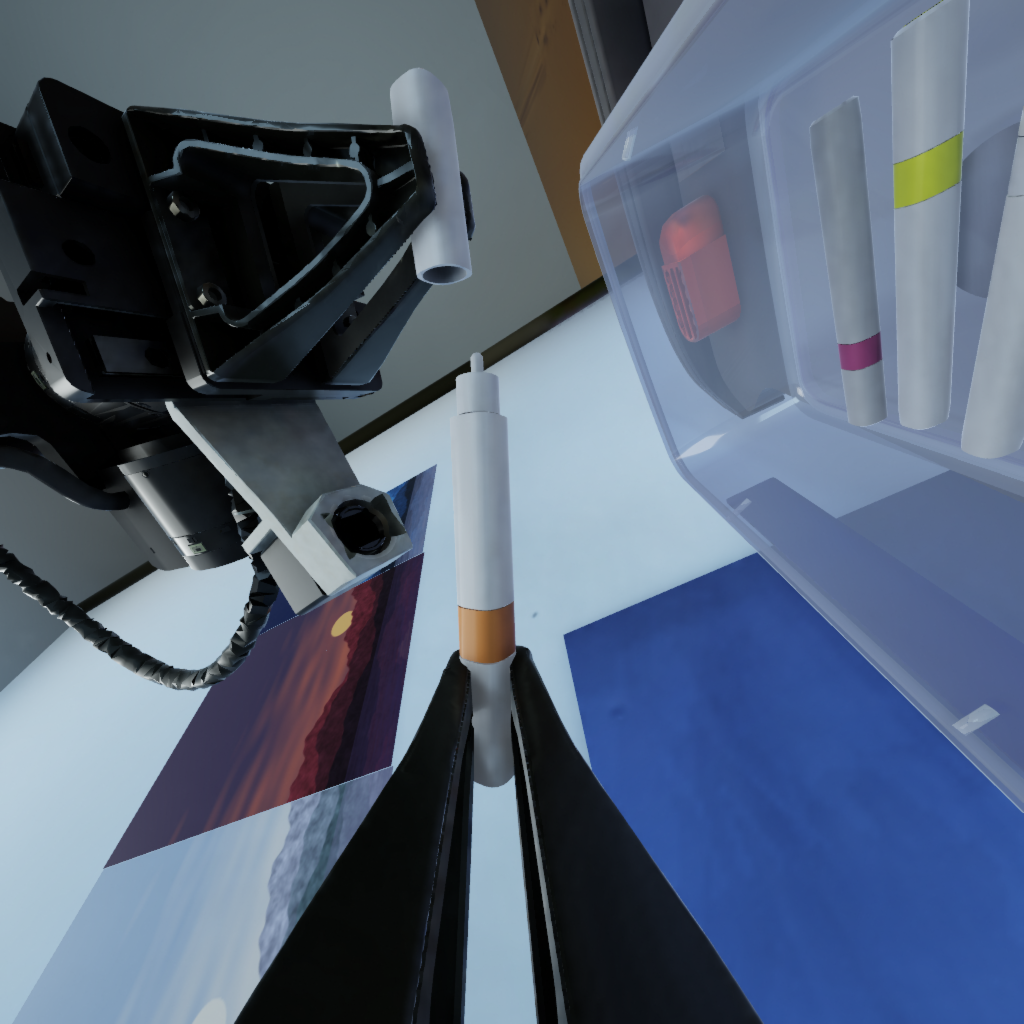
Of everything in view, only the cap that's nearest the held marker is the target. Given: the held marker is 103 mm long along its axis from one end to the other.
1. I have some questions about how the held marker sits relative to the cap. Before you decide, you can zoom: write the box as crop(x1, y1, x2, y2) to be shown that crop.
crop(300, 200, 650, 550)
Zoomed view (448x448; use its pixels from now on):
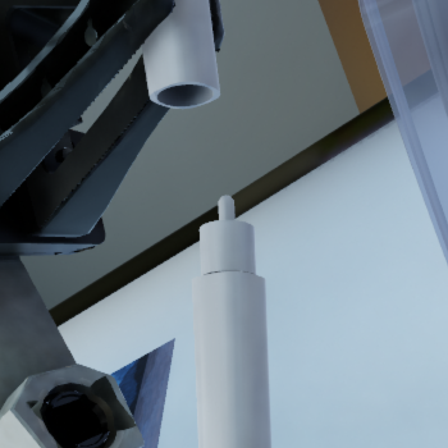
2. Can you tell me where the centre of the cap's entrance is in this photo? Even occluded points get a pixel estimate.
[185, 96]
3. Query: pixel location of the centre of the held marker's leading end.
[225, 195]
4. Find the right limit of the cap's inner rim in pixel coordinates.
[213, 93]
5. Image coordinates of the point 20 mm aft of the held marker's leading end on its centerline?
[230, 303]
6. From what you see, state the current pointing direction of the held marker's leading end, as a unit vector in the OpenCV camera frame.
[-0.04, -1.00, -0.03]
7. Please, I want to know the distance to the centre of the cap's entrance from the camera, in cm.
11.1 cm
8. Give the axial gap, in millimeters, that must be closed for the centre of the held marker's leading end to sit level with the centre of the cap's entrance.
20.5 mm
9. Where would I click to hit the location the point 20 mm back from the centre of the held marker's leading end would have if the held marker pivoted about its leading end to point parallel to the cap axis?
[239, 303]
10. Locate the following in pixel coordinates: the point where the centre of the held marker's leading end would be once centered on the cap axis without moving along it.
[201, 207]
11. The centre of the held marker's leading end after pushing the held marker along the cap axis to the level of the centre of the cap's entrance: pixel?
[210, 71]
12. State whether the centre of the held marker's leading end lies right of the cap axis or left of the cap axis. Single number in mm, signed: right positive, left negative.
5.1
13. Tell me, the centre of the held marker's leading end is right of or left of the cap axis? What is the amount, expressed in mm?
right, 5.1 mm
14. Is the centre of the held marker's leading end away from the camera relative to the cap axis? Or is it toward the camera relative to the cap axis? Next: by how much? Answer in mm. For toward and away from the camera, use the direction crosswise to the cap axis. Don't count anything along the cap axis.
toward, 10.3 mm
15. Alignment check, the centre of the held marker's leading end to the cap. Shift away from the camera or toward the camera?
away
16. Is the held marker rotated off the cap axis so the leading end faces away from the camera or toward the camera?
away
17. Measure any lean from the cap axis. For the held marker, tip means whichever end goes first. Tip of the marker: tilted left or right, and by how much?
Right by 5.4°
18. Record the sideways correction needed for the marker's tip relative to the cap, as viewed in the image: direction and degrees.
Left, 5.4°
